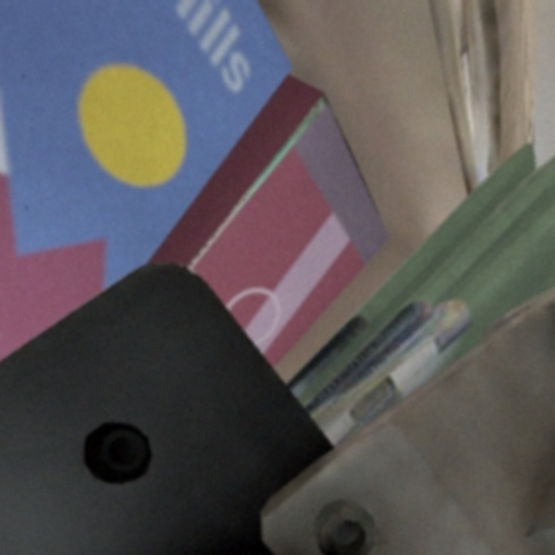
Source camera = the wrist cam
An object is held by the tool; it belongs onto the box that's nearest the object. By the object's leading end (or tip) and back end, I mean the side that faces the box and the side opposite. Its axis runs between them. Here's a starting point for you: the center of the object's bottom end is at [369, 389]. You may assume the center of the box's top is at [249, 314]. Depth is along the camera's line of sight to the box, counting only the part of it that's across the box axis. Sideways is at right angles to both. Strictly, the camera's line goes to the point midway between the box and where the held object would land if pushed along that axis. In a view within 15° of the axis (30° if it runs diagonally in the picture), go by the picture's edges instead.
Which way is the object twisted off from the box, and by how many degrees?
Clockwise, 6°

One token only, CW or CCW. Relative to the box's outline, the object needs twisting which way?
CCW

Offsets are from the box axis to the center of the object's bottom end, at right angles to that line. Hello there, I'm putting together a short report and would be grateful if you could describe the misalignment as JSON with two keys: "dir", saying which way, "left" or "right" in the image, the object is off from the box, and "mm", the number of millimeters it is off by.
{"dir": "right", "mm": 16}

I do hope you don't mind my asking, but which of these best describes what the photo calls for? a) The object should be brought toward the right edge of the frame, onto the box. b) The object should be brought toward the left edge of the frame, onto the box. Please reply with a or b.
b

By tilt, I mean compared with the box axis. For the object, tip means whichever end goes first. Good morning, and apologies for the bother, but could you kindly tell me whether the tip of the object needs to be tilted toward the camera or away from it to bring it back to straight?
Toward

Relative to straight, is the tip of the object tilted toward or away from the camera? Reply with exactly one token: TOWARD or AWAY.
AWAY

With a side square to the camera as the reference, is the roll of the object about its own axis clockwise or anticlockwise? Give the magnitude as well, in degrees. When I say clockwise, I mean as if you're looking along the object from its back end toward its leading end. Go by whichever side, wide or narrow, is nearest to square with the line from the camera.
clockwise, 4°

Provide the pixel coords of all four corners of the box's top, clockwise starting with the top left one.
[325, 90], [392, 235], [204, 449], [62, 417]

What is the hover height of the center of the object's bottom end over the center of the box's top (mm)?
81 mm

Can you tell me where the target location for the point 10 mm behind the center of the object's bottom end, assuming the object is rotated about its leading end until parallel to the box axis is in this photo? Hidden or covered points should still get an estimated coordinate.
[383, 402]

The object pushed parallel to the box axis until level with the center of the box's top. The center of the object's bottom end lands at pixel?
[273, 296]

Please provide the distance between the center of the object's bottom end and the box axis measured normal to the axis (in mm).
17 mm
